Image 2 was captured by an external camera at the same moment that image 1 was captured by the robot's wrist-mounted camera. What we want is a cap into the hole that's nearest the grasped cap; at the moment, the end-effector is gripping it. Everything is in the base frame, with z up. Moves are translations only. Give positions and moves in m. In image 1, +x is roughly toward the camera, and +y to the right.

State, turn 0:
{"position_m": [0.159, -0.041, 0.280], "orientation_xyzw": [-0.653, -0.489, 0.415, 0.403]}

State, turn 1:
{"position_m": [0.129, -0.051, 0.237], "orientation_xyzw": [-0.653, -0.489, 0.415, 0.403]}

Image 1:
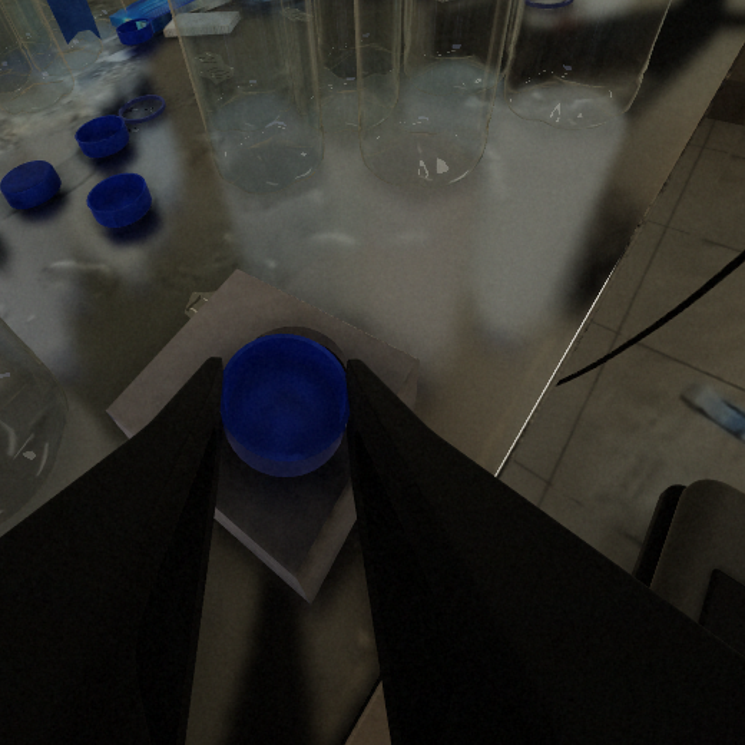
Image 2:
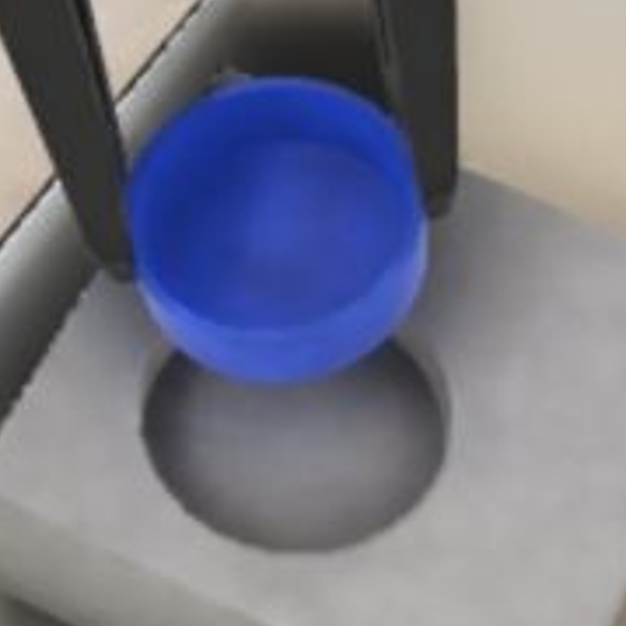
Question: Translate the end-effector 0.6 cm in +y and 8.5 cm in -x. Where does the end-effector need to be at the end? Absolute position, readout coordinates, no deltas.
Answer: [0.044, -0.045, 0.237]
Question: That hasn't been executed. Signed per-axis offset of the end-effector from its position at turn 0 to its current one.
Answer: [-0.030, -0.010, -0.043]
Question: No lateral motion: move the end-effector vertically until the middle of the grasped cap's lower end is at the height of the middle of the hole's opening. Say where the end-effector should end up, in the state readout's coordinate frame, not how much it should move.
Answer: [0.129, -0.051, 0.229]
